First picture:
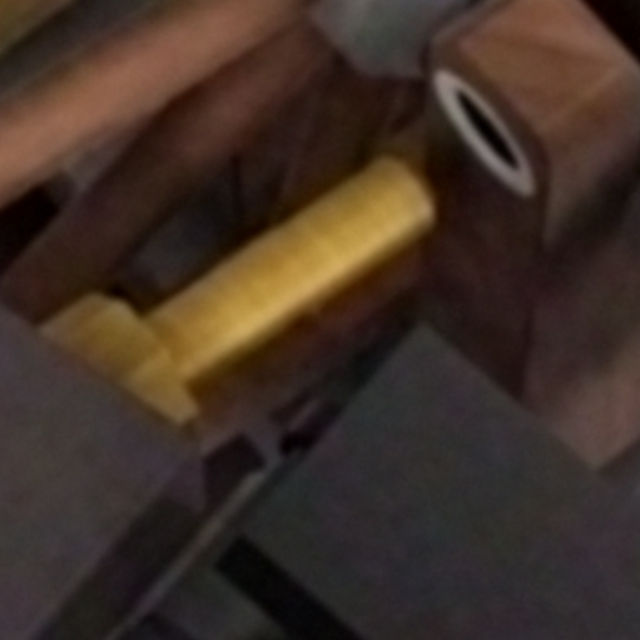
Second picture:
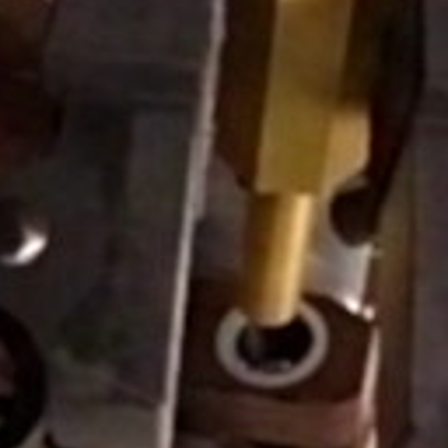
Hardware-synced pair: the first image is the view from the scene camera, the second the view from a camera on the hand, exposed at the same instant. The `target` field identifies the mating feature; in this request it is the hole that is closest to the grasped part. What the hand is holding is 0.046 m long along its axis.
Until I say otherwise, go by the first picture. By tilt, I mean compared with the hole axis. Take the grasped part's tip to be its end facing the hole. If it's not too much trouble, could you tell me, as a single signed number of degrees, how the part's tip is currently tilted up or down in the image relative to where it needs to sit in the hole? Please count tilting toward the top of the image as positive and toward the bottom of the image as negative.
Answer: -3°

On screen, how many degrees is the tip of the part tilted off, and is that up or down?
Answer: 3°, down

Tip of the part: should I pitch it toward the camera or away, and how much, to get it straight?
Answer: Toward, 9°

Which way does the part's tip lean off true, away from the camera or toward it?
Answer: Away

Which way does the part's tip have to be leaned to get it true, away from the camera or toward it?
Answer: Toward
